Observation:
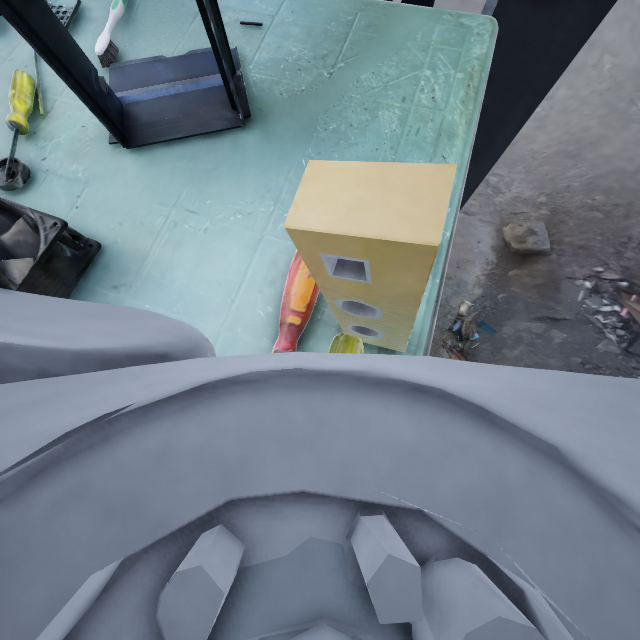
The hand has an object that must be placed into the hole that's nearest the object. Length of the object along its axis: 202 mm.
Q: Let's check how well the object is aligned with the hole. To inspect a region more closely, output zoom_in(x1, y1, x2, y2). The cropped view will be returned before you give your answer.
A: zoom_in(320, 280, 420, 380)
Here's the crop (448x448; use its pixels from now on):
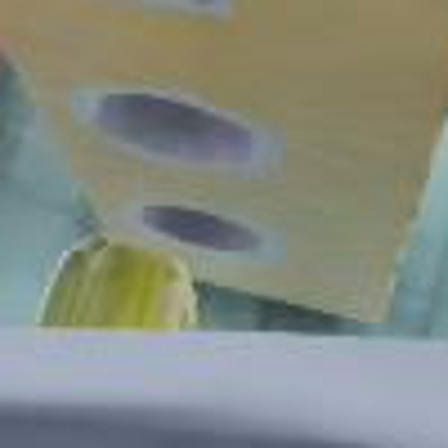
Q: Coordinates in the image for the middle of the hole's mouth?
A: (171, 130)
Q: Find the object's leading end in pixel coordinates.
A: (135, 256)
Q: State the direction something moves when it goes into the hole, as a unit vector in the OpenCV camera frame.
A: [0.29, -0.93, 0.24]
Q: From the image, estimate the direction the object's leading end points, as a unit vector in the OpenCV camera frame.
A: [0.31, -0.91, 0.28]
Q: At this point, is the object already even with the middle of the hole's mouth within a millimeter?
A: No
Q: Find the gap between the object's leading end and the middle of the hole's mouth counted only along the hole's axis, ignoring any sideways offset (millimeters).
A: 14.4
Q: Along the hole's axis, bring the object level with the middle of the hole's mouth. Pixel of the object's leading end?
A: (164, 153)
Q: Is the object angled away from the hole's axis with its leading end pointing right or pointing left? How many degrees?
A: 1° right
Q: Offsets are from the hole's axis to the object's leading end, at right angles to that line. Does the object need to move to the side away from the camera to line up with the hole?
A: No
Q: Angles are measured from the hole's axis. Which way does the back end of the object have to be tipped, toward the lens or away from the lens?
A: Away from the lens
